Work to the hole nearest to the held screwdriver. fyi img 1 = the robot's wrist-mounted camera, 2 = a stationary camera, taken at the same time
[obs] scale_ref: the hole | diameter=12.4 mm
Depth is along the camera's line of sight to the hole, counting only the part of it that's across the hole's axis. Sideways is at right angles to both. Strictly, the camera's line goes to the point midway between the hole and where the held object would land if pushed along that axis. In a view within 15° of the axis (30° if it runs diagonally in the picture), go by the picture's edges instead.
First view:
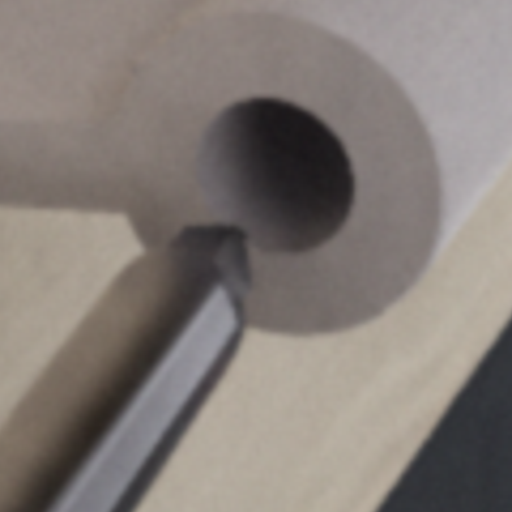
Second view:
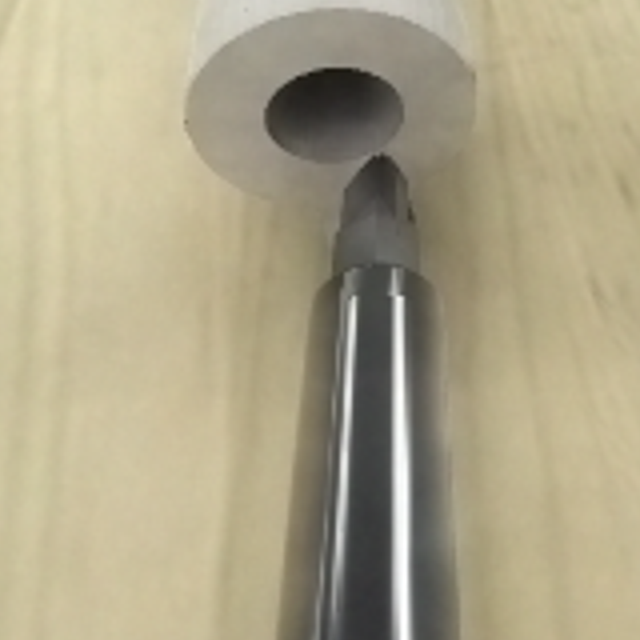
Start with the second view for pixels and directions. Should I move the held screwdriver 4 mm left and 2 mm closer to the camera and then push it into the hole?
No. Tilt the held screwdriver's tail end 4° right and 6° farther from the camera, pivoting on its leading end. Then make that move, and slide it straight in.

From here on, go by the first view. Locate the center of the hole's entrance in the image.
(274, 176)

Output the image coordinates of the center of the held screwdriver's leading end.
(229, 239)

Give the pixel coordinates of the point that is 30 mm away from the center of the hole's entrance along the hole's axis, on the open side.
(122, 347)

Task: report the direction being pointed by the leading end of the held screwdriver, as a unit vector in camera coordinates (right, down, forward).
[0.25, -0.31, 0.92]

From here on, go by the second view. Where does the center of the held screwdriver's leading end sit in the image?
(380, 163)

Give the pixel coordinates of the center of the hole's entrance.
(335, 117)

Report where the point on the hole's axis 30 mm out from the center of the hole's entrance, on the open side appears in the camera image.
(345, 468)

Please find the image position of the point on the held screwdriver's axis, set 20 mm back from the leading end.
(375, 369)

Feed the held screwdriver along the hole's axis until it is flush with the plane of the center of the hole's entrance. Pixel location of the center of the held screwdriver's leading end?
(377, 129)

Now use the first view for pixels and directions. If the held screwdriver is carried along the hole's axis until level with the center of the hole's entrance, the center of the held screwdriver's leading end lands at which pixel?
(248, 218)
